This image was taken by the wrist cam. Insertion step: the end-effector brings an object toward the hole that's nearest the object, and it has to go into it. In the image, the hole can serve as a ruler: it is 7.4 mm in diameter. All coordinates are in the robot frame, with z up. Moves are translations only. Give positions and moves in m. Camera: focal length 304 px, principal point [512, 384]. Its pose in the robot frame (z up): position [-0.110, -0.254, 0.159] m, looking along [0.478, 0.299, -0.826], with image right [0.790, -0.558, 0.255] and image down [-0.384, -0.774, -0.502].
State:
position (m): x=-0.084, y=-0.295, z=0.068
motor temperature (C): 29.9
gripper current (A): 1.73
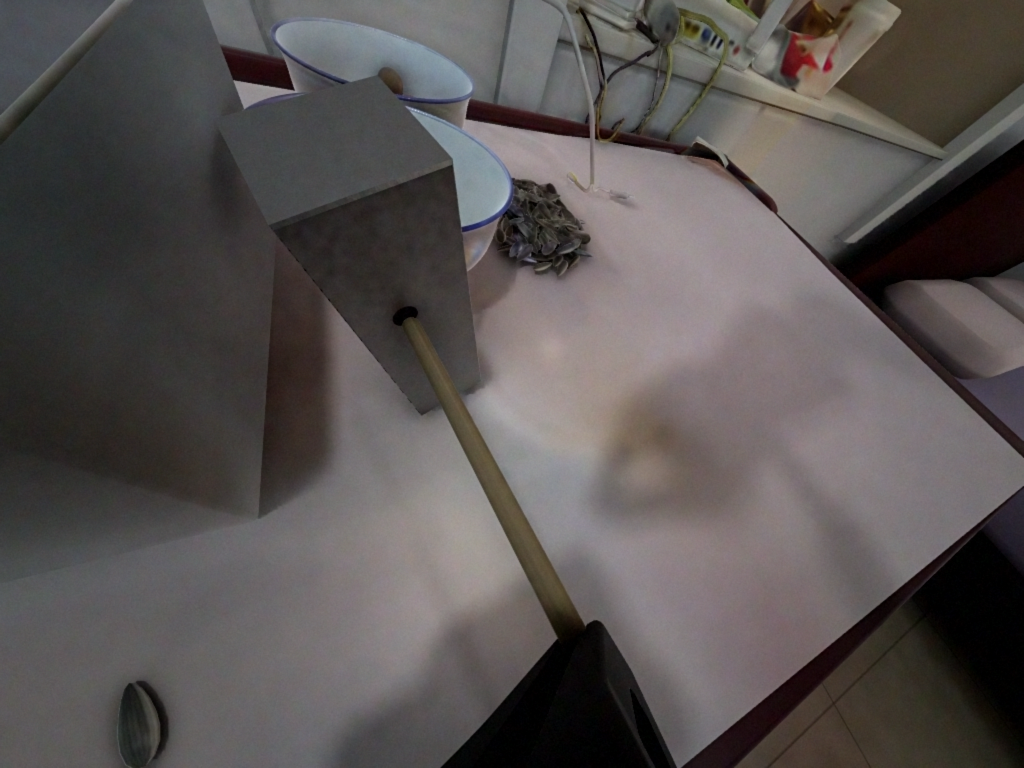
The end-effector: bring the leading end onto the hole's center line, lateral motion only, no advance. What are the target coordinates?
x=-0.084, y=-0.295, z=0.069

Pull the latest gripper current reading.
1.73 A

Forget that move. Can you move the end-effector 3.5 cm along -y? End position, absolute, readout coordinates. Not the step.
x=-0.084, y=-0.330, z=0.068
